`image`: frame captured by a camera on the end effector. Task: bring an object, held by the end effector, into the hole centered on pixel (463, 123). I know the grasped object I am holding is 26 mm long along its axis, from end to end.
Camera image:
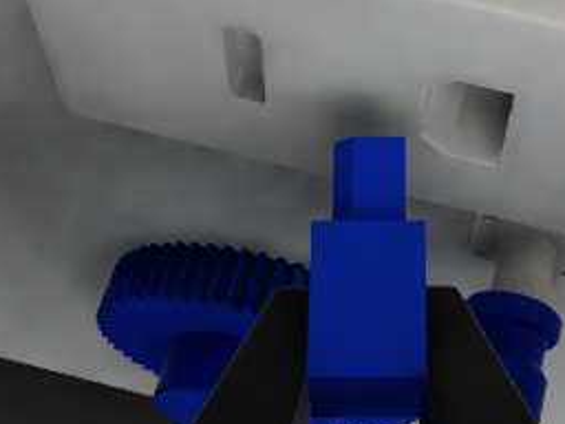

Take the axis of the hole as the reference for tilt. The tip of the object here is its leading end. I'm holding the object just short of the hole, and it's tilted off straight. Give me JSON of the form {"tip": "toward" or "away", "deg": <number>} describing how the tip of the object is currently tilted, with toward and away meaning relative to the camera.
{"tip": "toward", "deg": 4}
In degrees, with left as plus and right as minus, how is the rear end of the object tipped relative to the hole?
-14°
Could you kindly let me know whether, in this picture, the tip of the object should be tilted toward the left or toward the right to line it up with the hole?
The tip should be tilted toward the right.
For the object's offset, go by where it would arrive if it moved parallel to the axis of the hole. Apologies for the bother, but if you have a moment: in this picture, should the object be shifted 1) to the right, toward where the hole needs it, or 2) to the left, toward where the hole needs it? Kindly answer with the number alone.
1
